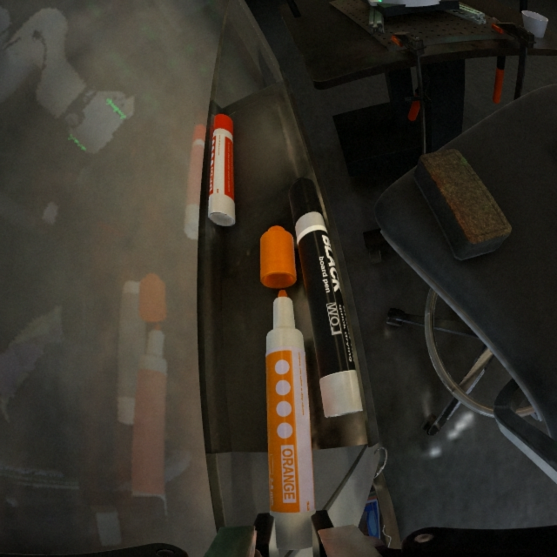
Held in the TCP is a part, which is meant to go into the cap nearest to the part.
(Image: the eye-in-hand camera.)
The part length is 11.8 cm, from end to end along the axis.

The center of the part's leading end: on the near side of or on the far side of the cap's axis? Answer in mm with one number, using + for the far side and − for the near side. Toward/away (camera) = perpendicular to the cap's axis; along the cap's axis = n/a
5

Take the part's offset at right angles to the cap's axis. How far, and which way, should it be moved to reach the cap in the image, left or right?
2 mm left

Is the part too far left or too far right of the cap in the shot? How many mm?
Right, 2 mm

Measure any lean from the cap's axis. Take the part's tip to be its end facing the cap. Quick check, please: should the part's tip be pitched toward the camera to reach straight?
Yes

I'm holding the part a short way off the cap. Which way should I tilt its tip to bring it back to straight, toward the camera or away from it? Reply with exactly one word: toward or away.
toward

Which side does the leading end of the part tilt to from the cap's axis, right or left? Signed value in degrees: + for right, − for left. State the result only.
0.0
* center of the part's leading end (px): (282, 290)
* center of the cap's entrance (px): (278, 280)
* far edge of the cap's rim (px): (278, 286)
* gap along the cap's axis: 3 mm
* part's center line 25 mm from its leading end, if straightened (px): (283, 338)
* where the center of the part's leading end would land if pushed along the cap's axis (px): (282, 285)
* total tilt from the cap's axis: 10.3°
